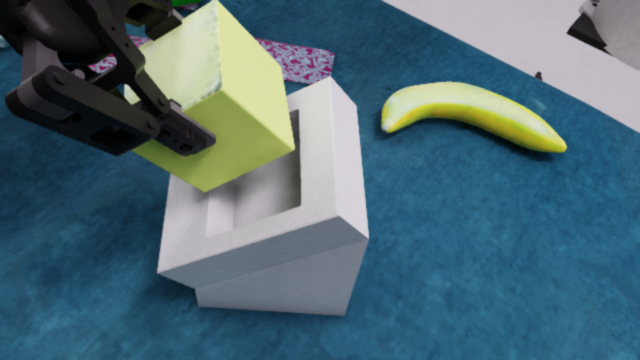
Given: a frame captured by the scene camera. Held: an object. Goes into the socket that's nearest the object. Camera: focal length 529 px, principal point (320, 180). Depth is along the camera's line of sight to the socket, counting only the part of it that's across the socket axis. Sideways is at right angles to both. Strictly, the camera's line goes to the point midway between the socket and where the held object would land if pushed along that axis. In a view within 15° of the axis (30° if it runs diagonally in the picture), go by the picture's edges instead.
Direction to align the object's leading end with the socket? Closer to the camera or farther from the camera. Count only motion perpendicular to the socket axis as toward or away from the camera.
closer
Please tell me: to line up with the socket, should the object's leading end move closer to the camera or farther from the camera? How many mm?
closer, 23.5 mm
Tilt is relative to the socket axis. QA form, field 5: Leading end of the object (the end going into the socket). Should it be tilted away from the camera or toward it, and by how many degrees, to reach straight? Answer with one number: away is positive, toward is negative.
-3°
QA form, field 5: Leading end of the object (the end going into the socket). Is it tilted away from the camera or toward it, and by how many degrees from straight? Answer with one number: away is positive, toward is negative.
3°
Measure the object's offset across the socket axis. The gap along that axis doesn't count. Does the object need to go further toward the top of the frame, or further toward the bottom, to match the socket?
Further toward the bottom
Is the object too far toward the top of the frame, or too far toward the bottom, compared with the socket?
Too far toward the top
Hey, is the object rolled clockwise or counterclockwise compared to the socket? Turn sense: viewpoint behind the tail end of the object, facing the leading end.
counterclockwise
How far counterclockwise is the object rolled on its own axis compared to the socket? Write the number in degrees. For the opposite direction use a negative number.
6
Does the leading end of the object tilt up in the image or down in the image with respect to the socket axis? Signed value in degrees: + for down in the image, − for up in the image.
-1
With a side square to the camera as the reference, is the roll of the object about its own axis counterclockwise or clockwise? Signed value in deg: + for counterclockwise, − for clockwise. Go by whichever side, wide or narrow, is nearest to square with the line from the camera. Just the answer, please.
-35
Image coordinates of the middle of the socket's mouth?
(252, 172)
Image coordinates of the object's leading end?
(244, 128)
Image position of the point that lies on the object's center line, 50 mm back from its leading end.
(192, 88)
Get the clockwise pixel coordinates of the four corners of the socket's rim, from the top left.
(213, 145), (299, 108), (301, 205), (205, 238)
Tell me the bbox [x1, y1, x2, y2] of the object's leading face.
[200, 66, 296, 193]
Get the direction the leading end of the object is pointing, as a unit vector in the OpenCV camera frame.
[0.49, 0.40, 0.77]
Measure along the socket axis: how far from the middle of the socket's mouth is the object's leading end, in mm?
8.7 mm
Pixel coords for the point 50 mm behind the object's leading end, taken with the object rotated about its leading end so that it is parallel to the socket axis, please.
(191, 85)
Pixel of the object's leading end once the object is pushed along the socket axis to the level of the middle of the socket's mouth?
(252, 135)
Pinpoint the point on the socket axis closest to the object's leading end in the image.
(244, 166)
